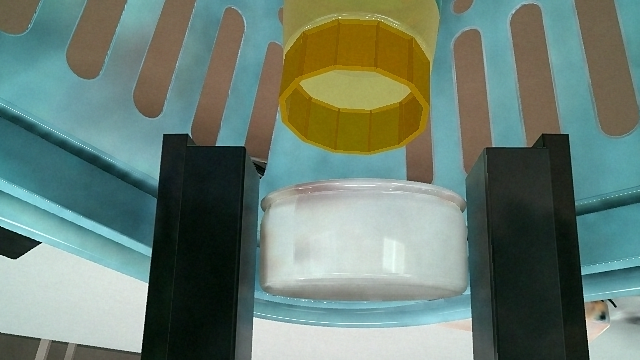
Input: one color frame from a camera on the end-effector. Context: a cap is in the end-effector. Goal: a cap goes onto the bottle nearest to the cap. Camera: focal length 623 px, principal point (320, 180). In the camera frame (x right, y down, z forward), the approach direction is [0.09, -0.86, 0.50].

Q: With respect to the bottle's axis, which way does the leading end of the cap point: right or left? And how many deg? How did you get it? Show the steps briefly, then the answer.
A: Leading end at (362, 204)
10 mm back along its center line: (362, 256)
If it were straight, that would be at (359, 252)
The difference has a component of 3.4 px right
At about 5.37 px/mm, that's 3.4 / 5.37 = 0.6 mm
Its back end leans asin(0.6 / 10) = 3° that way, so its leading end points left
Answer: 3° left

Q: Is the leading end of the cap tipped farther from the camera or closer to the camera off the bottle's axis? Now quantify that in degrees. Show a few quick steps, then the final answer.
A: If it were straight, the cap would be seen about 62° from end-on
It's seen about 77° from end-on
Its back end leans 77 - 62 = 15° farther from the camera, so its leading end points closer to the camera
Answer: 15° closer

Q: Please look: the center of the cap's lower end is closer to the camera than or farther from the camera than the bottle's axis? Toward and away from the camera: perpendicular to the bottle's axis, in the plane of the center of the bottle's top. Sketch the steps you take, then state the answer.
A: Leading end at (362, 204), bottle at (353, 114)
Gap along the axis ≈ 24.3 mm
Pushed straight on, it lands at (368, 103)
Its miss has a component of 12.5 px closer to the camera
Scale that way ≈ 2.78 px/mm
Offset = 12.5 / 2.78 = 4.5 mm
Answer: closer

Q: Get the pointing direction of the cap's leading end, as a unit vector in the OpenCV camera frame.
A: [0.02, -0.96, 0.26]

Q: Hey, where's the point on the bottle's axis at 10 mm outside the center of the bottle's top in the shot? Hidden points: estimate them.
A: (350, 153)

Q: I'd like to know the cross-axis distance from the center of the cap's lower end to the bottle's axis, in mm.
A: 5.4
